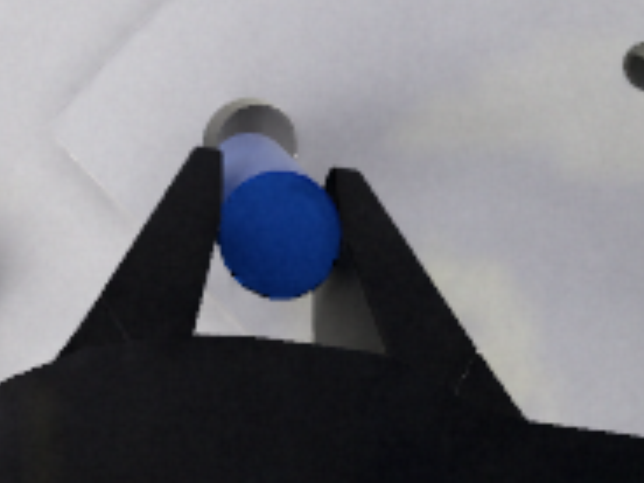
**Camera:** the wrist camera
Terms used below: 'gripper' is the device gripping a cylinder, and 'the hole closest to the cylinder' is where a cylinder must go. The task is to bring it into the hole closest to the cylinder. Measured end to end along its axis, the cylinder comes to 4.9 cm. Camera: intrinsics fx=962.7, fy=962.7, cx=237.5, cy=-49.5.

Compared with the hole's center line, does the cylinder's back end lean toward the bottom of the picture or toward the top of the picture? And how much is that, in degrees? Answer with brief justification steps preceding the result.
Leading end at (249, 179)
30 mm back along its center line: (266, 209)
If it were straight, that would be at (221, 175)
The difference has a component of 33.5 px toward the bottom of the picture
At about 7.18 px/mm, that's 33.5 / 7.18 = 4.7 mm
Its back end leans asin(4.7 / 30) = 9° that way, so its leading end points toward the top of the picture
So: 9 deg down

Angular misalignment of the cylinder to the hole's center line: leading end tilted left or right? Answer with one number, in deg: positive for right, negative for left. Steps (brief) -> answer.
Leading end at (249, 179)
30 mm back along its center line: (266, 209)
If it were straight, that would be at (221, 175)
The difference has a component of 43.9 px right
At about 6.89 px/mm, that's 43.9 / 6.89 = 6.4 mm
Its back end leans asin(6.4 / 30) = 12° that way, so its leading end points left
So: -12

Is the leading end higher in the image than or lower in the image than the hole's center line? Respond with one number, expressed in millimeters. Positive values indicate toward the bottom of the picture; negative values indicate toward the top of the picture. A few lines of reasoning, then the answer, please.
Leading end at (249, 179), hole at (249, 144)
Gap along the axis ≈ 8.9 mm
Pushed straight in, it lands at (256, 180)
Its miss has a component of 35.8 px toward the bottom of the picture
Scale that way ≈ 5.57 px/mm
Offset = 35.8 / 5.57 = 6.4 mm
So: 6.4
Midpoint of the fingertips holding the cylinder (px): (258, 181)
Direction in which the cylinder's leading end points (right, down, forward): [-0.07, 0.09, 0.99]
